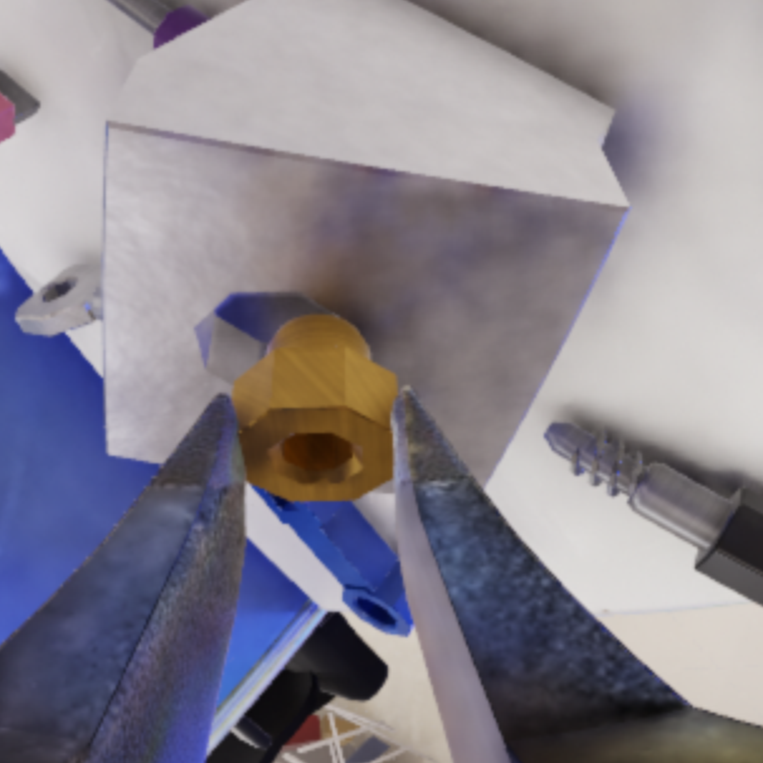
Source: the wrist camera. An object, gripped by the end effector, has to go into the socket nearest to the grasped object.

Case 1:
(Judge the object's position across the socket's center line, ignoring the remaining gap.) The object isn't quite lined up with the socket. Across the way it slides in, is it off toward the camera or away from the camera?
toward
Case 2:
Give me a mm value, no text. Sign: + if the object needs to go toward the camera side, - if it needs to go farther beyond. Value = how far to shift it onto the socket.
-2.1
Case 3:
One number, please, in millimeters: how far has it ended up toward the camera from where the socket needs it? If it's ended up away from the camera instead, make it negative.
+2.1 mm
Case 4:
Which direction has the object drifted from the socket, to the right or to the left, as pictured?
It has drifted to the right.
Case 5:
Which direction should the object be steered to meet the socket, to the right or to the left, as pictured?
It should be steered to the left.
